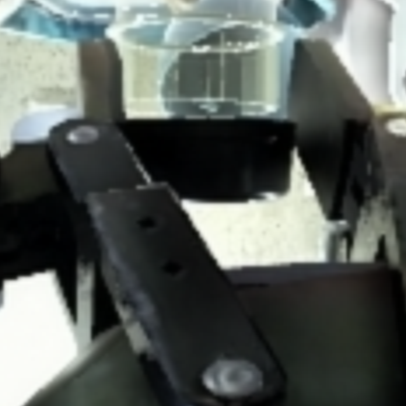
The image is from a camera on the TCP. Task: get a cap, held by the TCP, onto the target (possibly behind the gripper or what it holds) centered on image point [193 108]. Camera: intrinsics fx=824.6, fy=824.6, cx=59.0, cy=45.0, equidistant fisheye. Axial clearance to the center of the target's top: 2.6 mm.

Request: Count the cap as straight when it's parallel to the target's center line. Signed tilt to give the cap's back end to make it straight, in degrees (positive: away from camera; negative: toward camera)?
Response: -3.0°

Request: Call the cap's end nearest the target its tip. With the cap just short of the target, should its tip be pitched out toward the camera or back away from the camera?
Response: Back away from the camera

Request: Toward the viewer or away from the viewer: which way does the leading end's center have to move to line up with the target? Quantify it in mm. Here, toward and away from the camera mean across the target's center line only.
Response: Can't tell exactly from this view: probably between 12 mm toward and 17 mm away. I'd look again from closer, or from another side.

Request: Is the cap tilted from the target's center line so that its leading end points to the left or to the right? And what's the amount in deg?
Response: left, 0.5°

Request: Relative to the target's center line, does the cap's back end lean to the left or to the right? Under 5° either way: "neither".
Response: neither

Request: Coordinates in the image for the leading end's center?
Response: (201, 121)

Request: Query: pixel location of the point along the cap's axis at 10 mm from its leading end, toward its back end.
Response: (200, 169)

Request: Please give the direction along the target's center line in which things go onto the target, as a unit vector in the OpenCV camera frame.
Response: [0.05, -0.98, 0.17]

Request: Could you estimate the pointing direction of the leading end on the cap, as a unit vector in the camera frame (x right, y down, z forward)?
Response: [0.03, -0.99, 0.12]

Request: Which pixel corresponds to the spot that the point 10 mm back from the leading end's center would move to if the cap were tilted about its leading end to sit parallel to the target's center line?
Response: (199, 169)

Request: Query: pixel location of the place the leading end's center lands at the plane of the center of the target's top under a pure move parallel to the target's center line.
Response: (201, 108)

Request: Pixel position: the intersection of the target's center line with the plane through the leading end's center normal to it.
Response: (192, 121)

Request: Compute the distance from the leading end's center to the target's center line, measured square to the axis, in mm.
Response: 2 mm

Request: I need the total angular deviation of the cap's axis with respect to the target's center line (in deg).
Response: 3.1°
